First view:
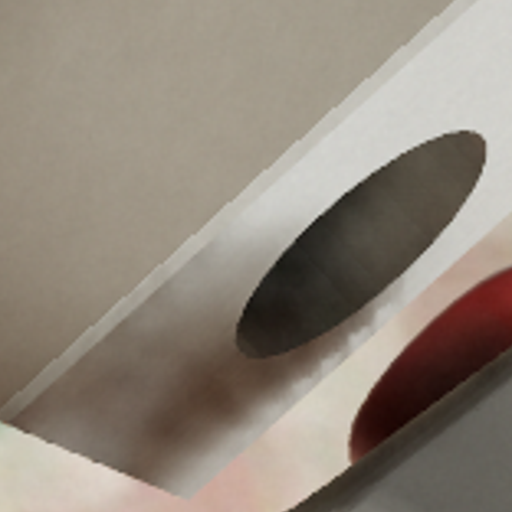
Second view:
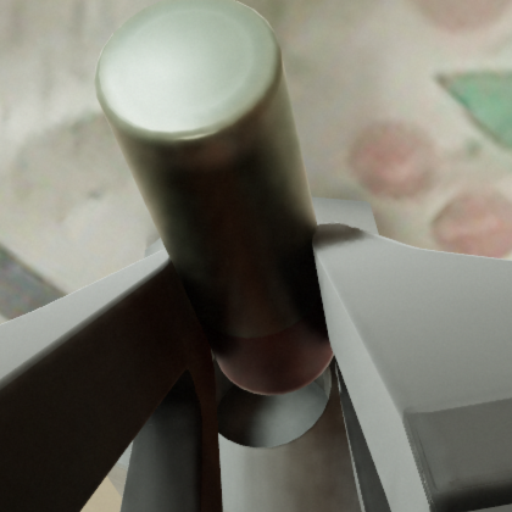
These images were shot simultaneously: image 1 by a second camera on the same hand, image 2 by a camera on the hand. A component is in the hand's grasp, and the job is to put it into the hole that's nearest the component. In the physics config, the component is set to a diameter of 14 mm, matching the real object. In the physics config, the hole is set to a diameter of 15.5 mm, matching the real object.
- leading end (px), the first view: (431, 340)
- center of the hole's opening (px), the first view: (363, 246)
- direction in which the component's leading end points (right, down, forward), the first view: [-0.66, -0.66, 0.36]
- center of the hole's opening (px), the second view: (263, 382)
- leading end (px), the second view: (277, 342)
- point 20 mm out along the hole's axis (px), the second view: (246, 304)
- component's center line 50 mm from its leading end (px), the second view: (185, 59)
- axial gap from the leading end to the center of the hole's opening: 0.48 cm
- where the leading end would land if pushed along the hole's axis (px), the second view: (281, 359)
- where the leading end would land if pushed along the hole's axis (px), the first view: (367, 269)
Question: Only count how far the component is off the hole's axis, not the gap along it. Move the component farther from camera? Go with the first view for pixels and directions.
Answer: No
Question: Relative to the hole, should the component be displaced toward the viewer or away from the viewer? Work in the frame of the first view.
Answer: Toward the viewer
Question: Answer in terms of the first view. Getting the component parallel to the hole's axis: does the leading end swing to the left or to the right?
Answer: right
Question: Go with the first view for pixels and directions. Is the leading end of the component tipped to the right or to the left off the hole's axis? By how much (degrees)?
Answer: left, 3.2°
